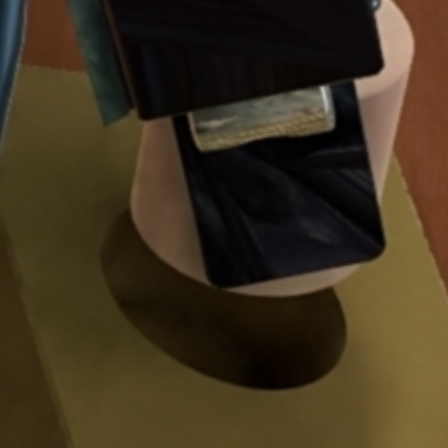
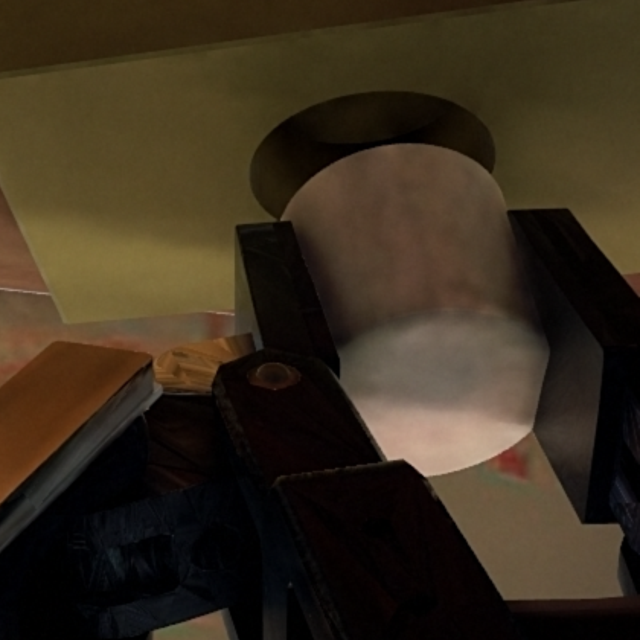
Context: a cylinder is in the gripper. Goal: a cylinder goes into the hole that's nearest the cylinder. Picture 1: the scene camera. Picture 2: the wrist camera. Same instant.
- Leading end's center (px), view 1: [250, 221]
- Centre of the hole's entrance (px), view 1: [224, 292]
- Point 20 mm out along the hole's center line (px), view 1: [288, 172]
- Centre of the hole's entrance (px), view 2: [370, 170]
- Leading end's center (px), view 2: [388, 230]
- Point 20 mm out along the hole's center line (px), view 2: [381, 296]
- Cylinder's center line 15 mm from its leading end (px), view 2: [409, 312]
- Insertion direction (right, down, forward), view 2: [0.05, -0.85, 0.53]
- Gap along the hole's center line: 10 mm
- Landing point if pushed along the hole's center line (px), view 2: [382, 167]
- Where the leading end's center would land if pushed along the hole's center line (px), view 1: [217, 282]
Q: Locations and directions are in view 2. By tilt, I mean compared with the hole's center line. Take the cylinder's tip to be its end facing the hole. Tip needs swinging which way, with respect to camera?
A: Toward the camera.
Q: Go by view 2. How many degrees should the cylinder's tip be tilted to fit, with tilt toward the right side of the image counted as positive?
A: 5.6°
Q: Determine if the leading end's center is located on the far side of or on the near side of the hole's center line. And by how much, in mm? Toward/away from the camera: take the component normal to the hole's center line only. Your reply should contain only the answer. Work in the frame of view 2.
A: 0 mm
